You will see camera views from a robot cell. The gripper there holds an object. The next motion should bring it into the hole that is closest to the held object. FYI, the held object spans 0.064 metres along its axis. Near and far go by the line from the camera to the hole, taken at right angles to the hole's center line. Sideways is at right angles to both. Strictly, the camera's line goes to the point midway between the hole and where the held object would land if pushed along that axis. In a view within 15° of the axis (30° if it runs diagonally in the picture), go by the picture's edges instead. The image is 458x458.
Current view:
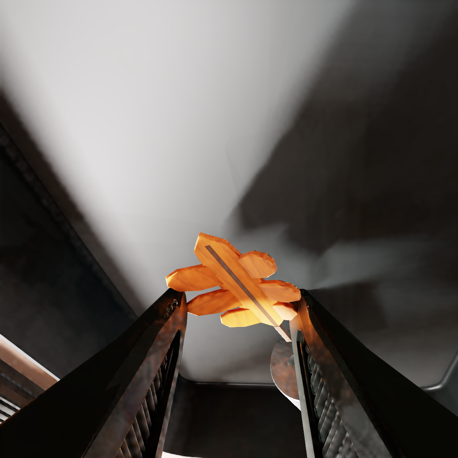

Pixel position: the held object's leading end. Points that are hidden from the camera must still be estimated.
(289, 339)
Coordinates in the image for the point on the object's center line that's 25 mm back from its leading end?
(262, 308)
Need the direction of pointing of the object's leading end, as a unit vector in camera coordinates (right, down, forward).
[0.48, 0.64, 0.60]
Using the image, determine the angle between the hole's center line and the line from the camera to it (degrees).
32
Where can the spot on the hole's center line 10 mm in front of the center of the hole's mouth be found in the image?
(294, 345)
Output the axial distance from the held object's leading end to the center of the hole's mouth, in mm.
5.0
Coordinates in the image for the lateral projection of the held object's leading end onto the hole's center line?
(300, 352)
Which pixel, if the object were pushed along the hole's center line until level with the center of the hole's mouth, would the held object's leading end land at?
(294, 345)
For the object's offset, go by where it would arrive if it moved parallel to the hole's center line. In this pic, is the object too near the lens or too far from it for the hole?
Too far
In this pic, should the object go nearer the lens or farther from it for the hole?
Nearer
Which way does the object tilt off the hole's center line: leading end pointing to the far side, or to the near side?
Far side
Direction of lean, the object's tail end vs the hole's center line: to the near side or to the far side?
Near side
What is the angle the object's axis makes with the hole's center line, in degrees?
6
